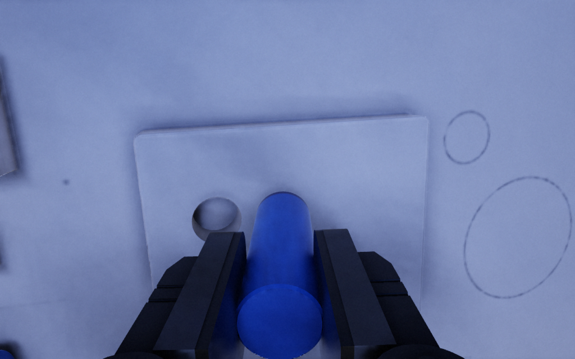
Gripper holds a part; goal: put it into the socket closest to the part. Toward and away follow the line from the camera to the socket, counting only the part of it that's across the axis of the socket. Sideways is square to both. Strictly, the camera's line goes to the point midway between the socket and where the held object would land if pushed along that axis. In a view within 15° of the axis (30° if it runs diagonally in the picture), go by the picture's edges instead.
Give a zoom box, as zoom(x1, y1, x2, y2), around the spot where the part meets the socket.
zoom(90, 69, 380, 359)
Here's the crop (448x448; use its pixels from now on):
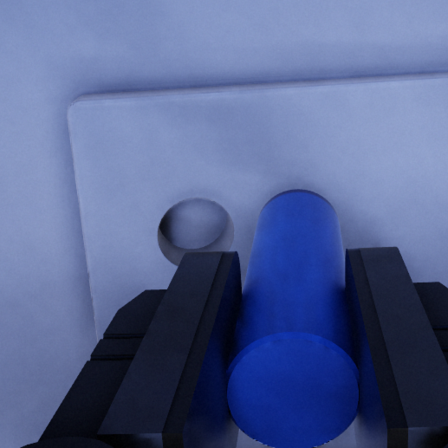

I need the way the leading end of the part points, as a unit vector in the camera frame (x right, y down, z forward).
[0.00, -0.29, 0.96]

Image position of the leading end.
(298, 227)

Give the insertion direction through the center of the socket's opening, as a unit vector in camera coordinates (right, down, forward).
[-0.24, -0.22, 0.94]

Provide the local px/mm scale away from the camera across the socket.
4.2

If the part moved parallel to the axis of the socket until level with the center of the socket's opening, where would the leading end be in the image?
(276, 198)

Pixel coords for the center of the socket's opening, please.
(196, 234)
